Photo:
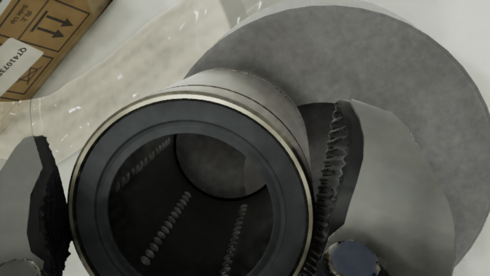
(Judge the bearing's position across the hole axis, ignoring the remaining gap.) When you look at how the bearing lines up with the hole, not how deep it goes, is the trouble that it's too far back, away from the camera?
No

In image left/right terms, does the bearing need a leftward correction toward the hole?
No

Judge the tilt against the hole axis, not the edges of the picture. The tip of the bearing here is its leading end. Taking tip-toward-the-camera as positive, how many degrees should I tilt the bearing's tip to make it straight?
8 degrees

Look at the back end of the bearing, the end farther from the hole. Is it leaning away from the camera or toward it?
Toward it
